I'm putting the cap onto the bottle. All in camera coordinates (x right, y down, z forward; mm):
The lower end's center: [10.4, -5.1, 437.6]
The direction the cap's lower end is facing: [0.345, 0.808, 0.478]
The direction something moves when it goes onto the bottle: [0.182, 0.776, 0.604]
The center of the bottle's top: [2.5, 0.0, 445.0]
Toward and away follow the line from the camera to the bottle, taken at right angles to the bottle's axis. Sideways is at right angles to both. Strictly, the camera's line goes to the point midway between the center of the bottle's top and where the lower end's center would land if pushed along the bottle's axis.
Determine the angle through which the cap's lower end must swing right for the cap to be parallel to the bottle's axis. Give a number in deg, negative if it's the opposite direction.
-9
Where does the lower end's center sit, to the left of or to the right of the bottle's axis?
Right
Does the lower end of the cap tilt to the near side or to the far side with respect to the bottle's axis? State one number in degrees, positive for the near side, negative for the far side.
8
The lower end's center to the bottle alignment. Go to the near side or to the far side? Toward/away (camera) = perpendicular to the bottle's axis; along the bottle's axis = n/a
Far side
